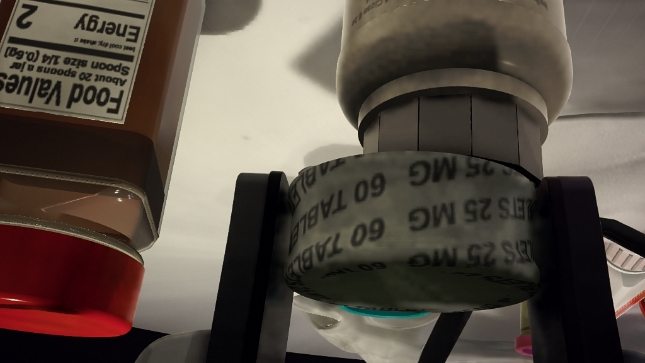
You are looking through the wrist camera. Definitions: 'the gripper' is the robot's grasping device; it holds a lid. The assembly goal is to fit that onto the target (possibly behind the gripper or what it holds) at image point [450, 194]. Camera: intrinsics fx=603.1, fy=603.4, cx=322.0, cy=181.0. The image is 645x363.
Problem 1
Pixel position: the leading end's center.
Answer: (408,200)
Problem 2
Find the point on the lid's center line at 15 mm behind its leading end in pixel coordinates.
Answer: (407,292)
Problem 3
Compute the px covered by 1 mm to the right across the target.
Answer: 5.4
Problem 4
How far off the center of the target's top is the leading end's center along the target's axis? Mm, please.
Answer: 7.7 mm
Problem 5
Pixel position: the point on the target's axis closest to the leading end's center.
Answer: (450,233)
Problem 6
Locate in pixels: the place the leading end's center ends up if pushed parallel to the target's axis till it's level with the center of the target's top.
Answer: (409,158)
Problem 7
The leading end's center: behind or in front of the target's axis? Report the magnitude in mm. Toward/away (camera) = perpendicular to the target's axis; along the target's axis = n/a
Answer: In front, 15.3 mm
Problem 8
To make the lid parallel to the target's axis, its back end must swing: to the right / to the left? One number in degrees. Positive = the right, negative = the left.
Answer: -0.8
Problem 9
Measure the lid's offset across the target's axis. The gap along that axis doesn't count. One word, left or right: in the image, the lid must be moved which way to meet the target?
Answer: right
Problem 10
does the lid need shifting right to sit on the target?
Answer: yes
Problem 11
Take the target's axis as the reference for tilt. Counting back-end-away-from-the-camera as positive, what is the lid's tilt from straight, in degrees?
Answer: 2.8 degrees
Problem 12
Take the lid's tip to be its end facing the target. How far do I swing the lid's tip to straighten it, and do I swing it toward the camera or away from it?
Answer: 2.8°, away from the camera
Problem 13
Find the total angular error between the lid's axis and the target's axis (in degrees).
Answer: 2.9°
